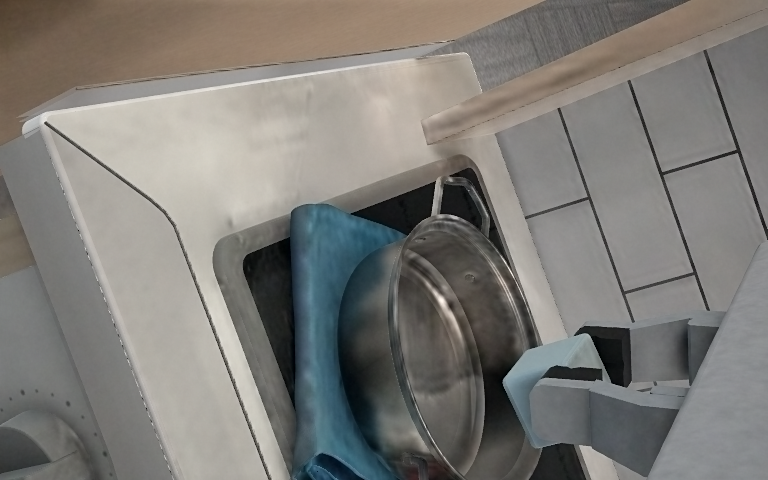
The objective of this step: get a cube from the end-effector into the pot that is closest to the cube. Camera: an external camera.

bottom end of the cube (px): (528, 399)
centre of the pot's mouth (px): (477, 351)
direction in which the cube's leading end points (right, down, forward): [-0.79, 0.30, 0.53]
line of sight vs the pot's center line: 61°
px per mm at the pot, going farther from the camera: 1.4
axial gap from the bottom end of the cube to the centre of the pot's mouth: 29.4 mm
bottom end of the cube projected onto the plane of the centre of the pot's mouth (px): (449, 416)
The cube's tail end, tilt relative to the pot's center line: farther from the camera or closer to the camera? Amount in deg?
0°
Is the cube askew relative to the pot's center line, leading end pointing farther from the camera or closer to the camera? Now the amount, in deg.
0°
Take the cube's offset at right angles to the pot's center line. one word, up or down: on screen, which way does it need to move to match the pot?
up
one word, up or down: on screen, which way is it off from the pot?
down
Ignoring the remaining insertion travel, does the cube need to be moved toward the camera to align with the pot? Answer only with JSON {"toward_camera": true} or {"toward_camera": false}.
{"toward_camera": false}
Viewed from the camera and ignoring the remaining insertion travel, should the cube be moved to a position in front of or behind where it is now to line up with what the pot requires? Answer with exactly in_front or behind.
behind
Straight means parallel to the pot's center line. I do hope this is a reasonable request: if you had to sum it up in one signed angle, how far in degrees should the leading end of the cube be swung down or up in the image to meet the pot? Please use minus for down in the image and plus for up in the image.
+2°
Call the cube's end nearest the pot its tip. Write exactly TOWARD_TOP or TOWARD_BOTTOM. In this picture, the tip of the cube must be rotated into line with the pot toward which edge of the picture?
TOWARD_TOP
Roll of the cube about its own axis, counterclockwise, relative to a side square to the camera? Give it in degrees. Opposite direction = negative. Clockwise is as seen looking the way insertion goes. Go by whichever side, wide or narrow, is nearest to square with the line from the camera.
20
